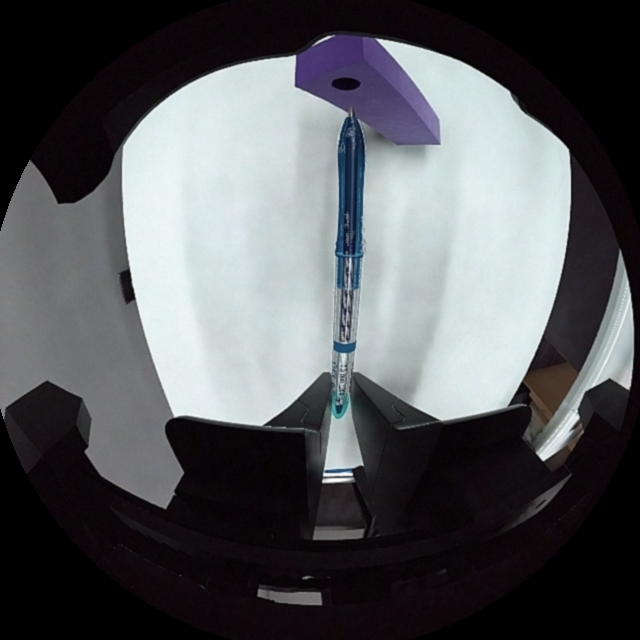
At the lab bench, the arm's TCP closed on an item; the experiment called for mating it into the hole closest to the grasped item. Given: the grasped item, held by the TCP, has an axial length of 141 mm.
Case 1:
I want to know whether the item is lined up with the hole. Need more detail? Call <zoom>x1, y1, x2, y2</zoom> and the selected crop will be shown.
<zoom>280, 50, 450, 220</zoom>
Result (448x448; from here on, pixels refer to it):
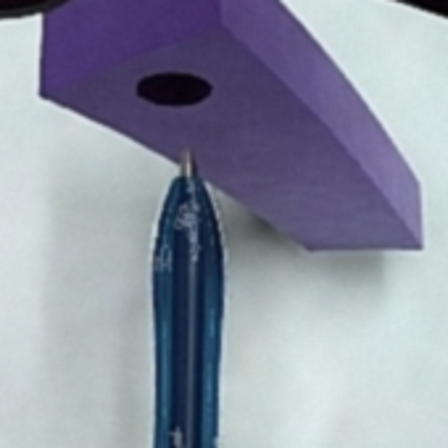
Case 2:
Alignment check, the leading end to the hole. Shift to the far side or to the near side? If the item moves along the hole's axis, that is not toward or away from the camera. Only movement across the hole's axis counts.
far side
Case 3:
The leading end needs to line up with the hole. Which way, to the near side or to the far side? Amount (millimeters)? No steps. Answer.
far side, 4 mm
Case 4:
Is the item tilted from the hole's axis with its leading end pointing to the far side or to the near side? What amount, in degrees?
near side, 1.3 degrees
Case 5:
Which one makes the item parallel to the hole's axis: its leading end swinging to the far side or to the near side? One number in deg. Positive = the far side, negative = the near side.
1.3
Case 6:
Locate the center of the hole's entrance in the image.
(174, 90)
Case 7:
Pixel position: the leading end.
(187, 147)
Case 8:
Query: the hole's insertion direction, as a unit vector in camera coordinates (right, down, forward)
[0.01, -0.90, -0.44]
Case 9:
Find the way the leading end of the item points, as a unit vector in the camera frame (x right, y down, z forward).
[0.00, -0.89, -0.45]
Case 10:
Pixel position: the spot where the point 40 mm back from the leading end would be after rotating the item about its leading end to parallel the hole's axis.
(185, 426)
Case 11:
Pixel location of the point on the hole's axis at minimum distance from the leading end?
(175, 160)
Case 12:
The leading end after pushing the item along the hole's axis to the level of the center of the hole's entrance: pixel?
(186, 75)
